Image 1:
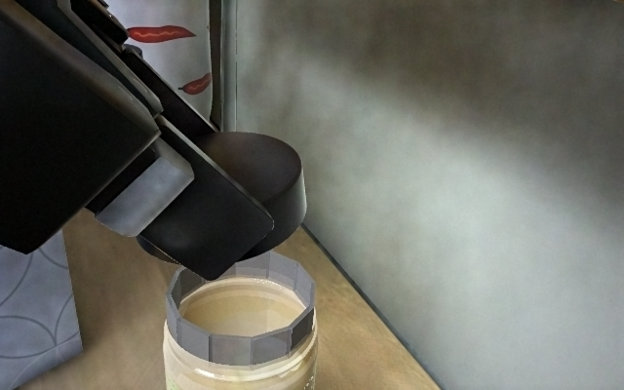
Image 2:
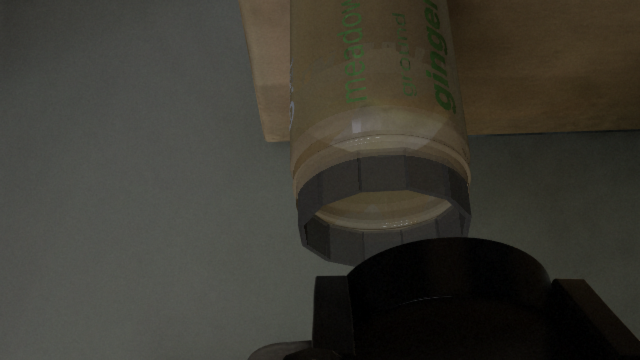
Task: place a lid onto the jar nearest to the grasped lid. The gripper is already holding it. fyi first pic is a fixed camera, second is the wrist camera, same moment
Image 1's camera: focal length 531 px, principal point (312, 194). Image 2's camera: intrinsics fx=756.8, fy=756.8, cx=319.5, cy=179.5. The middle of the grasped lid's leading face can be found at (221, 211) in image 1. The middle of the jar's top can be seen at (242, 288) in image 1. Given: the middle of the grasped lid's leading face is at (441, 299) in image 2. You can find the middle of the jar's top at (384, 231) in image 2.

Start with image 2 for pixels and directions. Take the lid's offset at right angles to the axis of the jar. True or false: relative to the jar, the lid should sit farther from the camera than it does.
True
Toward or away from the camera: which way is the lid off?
Toward the camera
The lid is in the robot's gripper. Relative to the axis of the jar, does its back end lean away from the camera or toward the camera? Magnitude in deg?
Toward, 9.0°
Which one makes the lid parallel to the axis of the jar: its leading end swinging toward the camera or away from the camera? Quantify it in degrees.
Toward, 9.0°
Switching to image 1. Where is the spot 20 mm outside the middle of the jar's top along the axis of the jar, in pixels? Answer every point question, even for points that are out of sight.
(243, 228)
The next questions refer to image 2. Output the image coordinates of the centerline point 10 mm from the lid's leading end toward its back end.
(446, 338)
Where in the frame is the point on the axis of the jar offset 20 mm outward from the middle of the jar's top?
(389, 308)
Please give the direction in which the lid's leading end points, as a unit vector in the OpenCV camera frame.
[0.00, -0.76, 0.65]
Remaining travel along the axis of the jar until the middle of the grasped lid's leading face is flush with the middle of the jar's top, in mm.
19.3 mm
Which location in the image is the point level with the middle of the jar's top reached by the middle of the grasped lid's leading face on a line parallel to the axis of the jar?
(433, 225)
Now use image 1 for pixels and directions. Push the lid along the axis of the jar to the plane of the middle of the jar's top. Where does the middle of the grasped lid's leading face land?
(221, 267)
